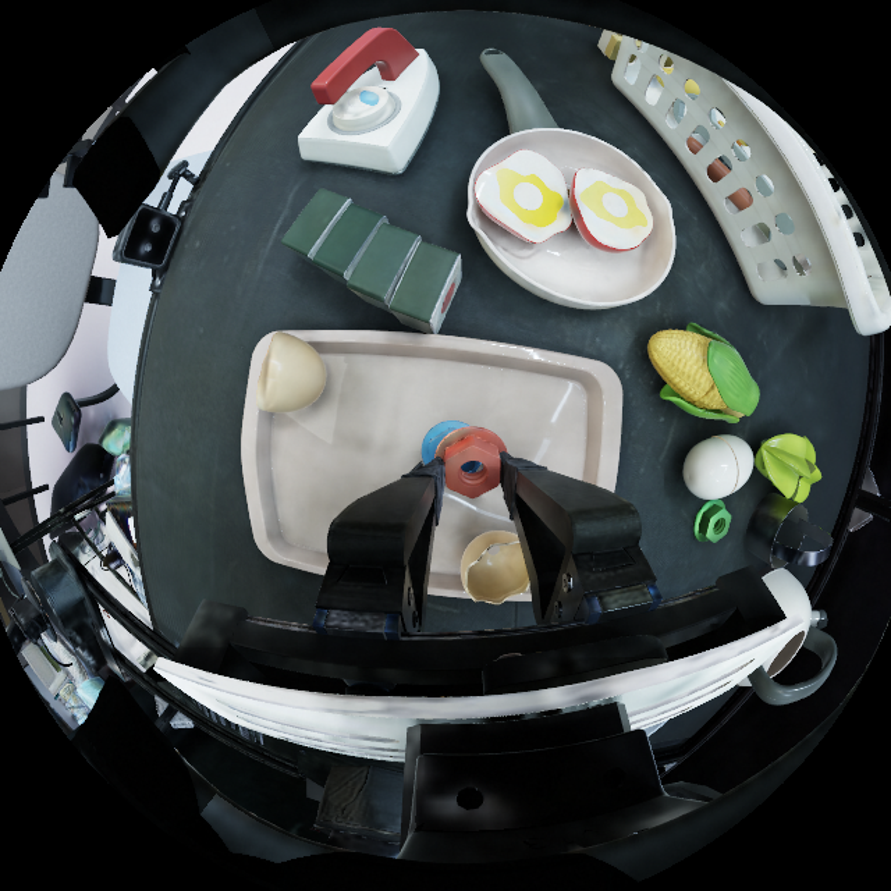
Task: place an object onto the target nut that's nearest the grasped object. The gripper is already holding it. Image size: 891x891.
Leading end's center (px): x=471, y=459
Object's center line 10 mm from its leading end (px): x=472, y=470
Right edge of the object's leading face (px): x=507, y=459
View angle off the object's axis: 29°
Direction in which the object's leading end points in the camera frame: [0.02, -0.44, 0.90]
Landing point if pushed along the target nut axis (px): x=470, y=453
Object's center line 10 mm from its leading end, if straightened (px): x=472, y=464
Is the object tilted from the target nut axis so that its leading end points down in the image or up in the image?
Up
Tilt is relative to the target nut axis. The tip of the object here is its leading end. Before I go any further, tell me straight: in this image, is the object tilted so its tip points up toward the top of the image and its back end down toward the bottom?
Yes
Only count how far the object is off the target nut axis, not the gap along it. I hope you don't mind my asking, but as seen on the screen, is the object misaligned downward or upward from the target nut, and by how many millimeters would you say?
Upward, 1.6 mm
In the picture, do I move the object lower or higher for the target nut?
Move it lower in the picture.
